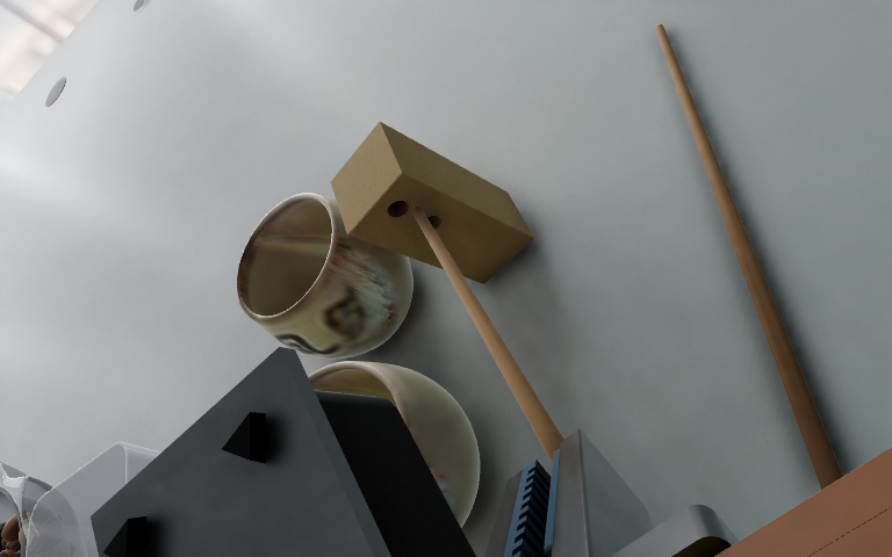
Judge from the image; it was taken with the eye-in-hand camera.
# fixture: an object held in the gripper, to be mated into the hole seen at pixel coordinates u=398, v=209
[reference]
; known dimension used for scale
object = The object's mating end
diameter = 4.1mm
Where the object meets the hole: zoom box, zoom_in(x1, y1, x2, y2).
zoom_in(360, 170, 480, 290)
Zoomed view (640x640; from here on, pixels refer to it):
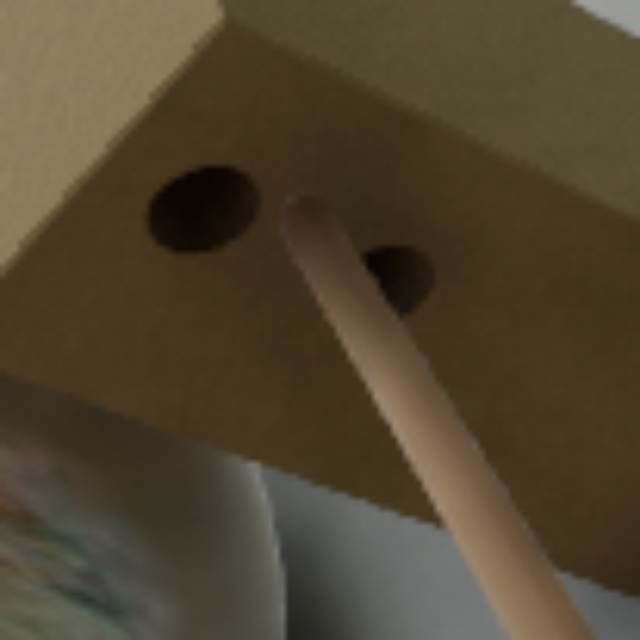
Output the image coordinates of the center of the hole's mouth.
(203, 210)
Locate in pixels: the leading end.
(297, 207)
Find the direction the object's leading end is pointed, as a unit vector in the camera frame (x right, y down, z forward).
[-0.37, -0.65, 0.67]
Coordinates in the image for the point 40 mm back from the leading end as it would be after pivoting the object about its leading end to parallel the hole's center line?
(483, 633)
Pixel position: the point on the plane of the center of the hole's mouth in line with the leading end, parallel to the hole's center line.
(288, 187)
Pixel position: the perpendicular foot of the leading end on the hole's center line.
(211, 230)
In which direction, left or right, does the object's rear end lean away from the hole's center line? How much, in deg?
right, 4°
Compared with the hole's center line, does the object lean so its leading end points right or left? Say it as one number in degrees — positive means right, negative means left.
-4
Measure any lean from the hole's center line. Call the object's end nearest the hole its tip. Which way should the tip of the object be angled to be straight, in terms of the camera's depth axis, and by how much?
Toward the camera, 6°
